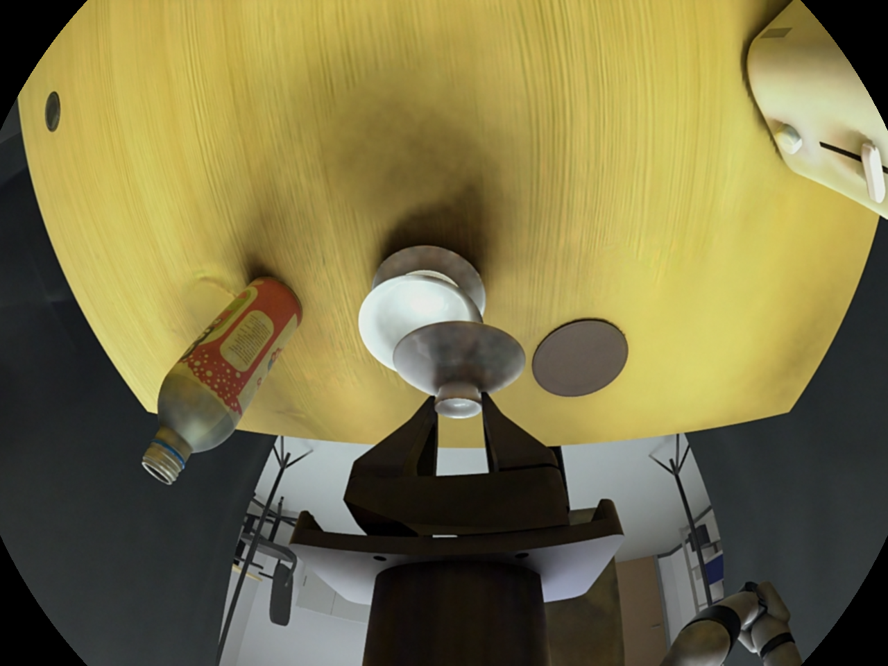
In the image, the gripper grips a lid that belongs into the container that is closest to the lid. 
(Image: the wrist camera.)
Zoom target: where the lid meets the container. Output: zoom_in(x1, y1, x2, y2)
zoom_in(250, 100, 650, 500)
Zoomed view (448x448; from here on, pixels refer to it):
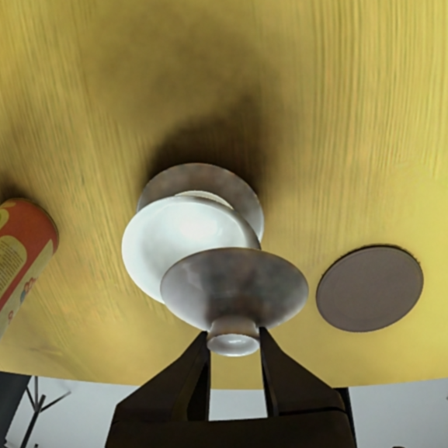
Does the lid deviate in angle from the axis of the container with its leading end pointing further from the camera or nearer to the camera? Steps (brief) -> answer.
If it were straight, the lid would be seen about 42° from end-on
It's seen about 57° from end-on
Its back end leans 57 - 42 = 15° further from the camera, so its leading end points nearer to the camera
Answer: nearer
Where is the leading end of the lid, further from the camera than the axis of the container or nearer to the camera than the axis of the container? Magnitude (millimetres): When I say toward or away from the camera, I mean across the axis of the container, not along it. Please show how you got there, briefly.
Leading end at x=234, y=294, container at x=191, y=259
Gap along the axis ≈ 42.2 mm
Pushed straight in, it lands at x=237, y=246
Its miss has a component of 20.0 px nearer to the camera
Scale that way ≈ 1.35 px/mm
Offset = 20.0 / 1.35 = 14.8 mm
Answer: nearer, 14.8 mm
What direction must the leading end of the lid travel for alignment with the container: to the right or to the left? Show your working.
Leading end at x=234, y=294, container at x=191, y=259
Gap along the axis ≈ 42.2 mm
Pushed straight in, it lands at x=237, y=246
Its miss has a component of 44.2 px to the right
Scale that way ≈ 1.66 px/mm
Offset = 44.2 / 1.66 = 26.6 mm
Answer: left
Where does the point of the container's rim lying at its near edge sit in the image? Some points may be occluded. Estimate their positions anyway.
x=197, y=200
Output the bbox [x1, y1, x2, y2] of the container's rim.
[127, 200, 257, 307]
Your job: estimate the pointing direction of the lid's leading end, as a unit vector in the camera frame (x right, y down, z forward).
[0.04, -0.78, 0.62]
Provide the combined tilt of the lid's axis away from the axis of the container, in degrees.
15 degrees
